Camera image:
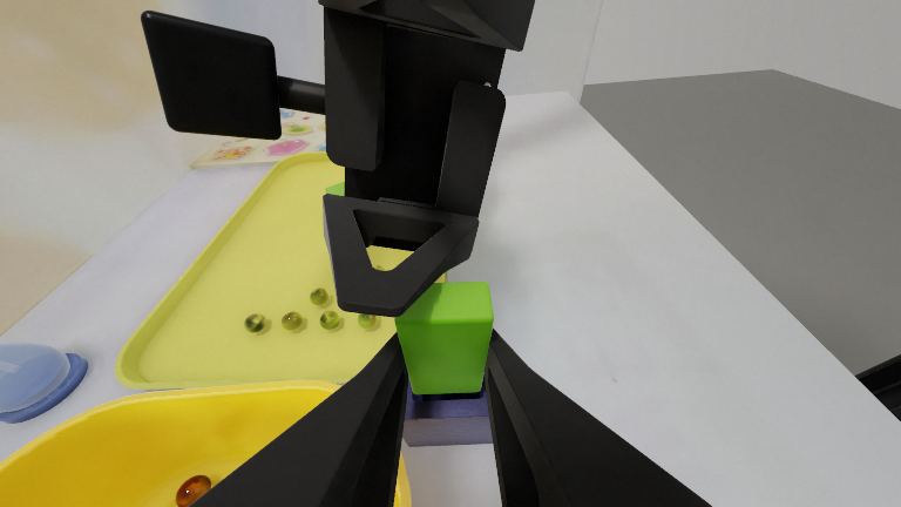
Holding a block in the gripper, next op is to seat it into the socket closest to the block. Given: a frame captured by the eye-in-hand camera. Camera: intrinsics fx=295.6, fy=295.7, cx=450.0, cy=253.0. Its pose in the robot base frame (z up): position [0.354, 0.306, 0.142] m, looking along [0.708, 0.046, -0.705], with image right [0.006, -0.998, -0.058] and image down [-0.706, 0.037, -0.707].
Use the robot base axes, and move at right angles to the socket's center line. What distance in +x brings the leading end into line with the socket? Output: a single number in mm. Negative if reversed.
0
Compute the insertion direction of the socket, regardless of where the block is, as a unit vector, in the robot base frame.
[0.00, 0.00, -1.00]
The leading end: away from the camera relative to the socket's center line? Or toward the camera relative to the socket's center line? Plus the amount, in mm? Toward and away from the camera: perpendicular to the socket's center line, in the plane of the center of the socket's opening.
0 mm
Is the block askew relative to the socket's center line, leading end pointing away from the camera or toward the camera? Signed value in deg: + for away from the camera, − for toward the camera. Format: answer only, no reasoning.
1
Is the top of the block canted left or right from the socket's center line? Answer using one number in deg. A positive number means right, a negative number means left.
3
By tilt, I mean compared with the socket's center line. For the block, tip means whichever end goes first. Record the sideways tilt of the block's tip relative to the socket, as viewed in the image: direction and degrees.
Left, 3°
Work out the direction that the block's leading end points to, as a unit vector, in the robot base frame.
[0.01, 0.05, -1.00]
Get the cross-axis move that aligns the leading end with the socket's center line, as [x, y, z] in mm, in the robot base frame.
[0.0, -0.2, 0.0]
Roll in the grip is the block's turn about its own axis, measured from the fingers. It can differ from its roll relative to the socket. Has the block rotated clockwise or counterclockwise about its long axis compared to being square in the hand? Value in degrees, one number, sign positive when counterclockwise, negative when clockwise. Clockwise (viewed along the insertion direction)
1
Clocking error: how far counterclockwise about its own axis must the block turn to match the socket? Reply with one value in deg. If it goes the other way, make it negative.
-1
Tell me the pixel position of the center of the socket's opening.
(447,380)
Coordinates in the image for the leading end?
(446,377)
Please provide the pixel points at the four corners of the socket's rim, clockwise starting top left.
(414,363), (480,360), (484,398), (411,401)
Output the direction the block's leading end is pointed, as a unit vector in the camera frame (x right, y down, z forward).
[0.00, 0.70, 0.71]
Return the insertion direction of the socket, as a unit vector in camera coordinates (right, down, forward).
[0.06, 0.71, 0.71]
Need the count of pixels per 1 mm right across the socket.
2.2
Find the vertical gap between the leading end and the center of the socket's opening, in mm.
3 mm
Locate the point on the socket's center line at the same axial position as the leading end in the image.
(447,377)
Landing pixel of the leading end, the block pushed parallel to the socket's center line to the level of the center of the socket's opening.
(447,380)
